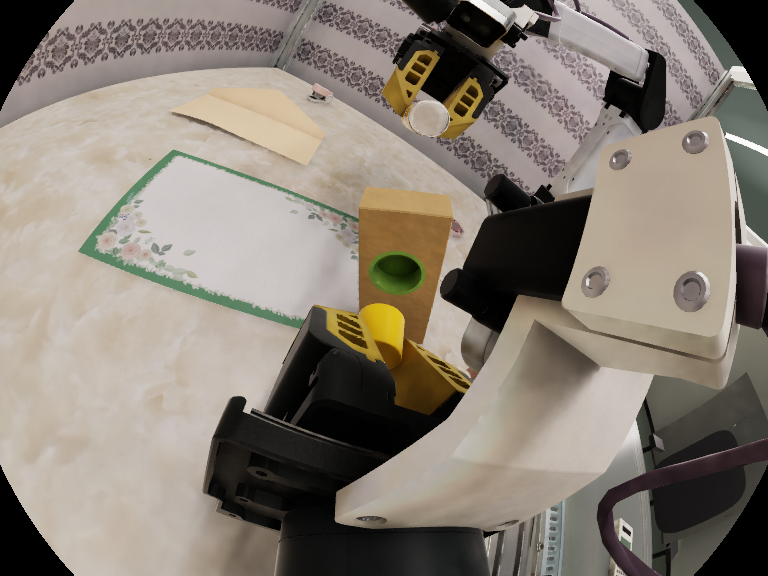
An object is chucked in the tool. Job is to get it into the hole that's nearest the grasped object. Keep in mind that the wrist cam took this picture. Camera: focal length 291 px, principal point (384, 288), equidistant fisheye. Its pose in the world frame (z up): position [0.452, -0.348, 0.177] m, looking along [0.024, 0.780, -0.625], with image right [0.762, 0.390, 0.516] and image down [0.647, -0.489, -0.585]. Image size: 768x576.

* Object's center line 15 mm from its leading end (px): (378, 341)
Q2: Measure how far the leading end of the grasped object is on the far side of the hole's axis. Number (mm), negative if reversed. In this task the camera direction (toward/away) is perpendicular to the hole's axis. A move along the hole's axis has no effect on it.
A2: 3
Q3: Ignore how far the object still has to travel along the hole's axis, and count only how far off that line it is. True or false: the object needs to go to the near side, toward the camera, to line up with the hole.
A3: True
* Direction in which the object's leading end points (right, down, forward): [0.10, -0.64, 0.77]
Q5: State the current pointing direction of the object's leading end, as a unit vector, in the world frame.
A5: [-0.32, 0.95, -0.06]
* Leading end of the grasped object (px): (381, 320)
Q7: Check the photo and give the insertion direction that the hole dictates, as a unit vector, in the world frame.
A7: [-0.35, 0.94, 0.00]
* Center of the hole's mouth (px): (397, 274)
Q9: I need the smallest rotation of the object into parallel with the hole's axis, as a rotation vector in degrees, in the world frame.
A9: [3, 1, 2]
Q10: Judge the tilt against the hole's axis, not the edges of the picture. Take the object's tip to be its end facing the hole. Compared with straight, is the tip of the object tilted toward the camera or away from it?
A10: The tip is tilted 4° away from the camera.
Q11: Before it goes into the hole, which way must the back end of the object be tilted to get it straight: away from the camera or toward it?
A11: The back end must be tilted 4° away from the camera.
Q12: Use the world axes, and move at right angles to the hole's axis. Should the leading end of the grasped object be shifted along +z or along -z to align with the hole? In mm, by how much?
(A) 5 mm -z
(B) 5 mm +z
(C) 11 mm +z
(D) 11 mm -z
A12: B
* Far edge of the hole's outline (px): (394, 291)
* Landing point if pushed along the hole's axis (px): (387, 276)
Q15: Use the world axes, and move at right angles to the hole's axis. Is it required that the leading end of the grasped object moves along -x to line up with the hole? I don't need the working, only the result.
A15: No
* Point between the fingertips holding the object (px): (376, 335)
